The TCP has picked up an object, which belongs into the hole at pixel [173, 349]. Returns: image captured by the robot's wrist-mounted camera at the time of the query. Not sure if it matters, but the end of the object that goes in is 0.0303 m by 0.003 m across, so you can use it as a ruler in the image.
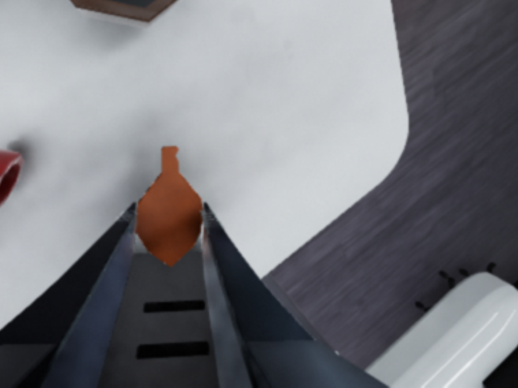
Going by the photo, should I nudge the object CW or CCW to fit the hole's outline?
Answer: Nudge it 6° CW.
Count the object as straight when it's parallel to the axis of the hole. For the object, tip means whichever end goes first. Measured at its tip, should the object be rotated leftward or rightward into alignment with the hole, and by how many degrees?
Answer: Rightward, 2°
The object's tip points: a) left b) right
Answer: a
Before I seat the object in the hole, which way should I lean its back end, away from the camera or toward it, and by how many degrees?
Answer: Toward the camera, by 14 degrees.
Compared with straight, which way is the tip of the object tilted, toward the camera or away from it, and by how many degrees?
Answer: Toward the camera, 14°
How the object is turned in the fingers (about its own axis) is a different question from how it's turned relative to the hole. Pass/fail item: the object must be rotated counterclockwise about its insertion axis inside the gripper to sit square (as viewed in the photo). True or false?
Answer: False
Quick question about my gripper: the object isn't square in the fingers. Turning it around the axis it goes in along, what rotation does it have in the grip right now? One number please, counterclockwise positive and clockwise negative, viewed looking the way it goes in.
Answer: 7°
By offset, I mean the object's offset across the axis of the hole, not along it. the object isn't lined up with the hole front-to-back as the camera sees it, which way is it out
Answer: back, away from the camera
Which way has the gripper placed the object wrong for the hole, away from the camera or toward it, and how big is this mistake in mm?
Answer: Away from the camera, 16.5 mm.
